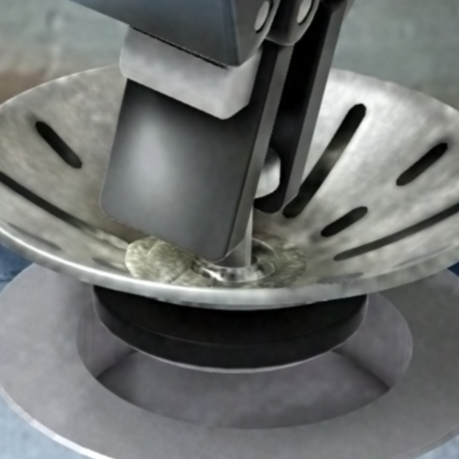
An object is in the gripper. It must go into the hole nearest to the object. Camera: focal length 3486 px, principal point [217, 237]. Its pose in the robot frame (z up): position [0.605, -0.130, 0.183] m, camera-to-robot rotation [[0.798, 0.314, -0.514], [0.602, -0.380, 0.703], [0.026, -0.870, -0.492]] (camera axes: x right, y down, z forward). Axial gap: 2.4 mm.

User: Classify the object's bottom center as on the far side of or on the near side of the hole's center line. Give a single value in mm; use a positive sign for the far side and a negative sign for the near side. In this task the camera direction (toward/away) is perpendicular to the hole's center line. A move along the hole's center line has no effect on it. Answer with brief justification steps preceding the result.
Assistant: Bottom at [229, 320], hole at [244, 338]
Gap along the axis ≈ 2.4 mm
Pushed straight in, it lands at [228, 334]
Its miss has a component of 3.1 px to the far side
Scale that way ≈ 3.38 px/mm
Offset = 3.1 / 3.38 = 0.9 mm
Final answer: 0.9

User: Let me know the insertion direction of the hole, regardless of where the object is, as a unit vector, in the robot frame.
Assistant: [0.00, 0.00, -1.00]

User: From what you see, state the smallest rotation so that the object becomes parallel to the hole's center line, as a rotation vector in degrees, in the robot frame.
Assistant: [3, 2, 0]

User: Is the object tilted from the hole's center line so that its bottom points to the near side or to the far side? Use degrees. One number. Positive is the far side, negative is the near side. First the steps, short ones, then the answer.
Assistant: If it were straight, the object would be seen about 59° from end-on
It's seen about 63° from end-on
Its rear end leans 63 - 59 = 4° to the far side, so its bottom points to the near side
Final answer: -4

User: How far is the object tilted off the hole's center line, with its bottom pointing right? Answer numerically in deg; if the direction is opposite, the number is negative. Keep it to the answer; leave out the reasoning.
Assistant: 0

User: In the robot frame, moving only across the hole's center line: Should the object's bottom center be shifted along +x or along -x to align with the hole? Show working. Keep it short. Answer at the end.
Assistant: Move right ≈ 2.4 mm, along [0.81, 0.58, 0.00]
Move to the far side ≈ -0.9 mm, along [-0.58, 0.81, 0.00]
x: 2.4 × 0.81 + -0.9 × -0.58 = 2.5 mm
Final answer: +x

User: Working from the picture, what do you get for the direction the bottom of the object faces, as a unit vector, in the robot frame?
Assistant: [0.03, -0.05, -1.00]
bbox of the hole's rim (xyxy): [75, 254, 412, 429]
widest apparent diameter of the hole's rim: 337 px
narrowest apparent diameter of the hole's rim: 175 px
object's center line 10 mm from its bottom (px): [231, 262]
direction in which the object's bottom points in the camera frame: [-0.03, 0.90, 0.44]
